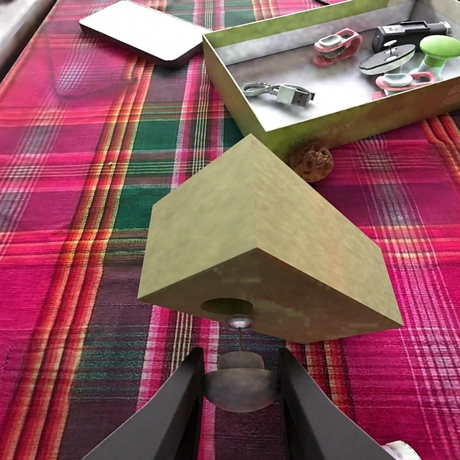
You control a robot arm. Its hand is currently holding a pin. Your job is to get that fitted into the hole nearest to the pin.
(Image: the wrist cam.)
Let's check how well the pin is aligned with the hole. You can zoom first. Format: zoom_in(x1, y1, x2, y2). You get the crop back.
zoom_in(160, 280, 340, 460)
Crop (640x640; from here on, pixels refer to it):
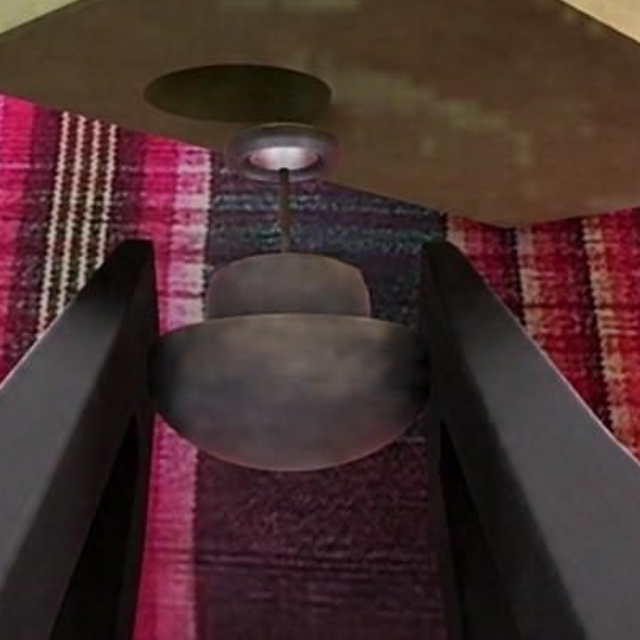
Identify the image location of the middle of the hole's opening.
(237, 95)
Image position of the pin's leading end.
(282, 137)
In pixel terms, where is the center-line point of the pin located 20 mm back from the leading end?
(288, 343)
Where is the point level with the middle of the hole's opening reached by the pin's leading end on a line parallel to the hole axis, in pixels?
(282, 113)
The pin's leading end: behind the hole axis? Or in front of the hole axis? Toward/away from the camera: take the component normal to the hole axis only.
Behind
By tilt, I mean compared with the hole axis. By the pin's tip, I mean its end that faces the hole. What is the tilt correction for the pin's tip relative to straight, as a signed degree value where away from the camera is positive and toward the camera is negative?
-5°
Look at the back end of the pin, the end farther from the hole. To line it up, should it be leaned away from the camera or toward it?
Away
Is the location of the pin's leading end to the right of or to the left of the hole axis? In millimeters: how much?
Right, 4.7 mm
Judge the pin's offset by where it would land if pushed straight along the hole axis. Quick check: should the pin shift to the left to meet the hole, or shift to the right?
It should shift to the left.
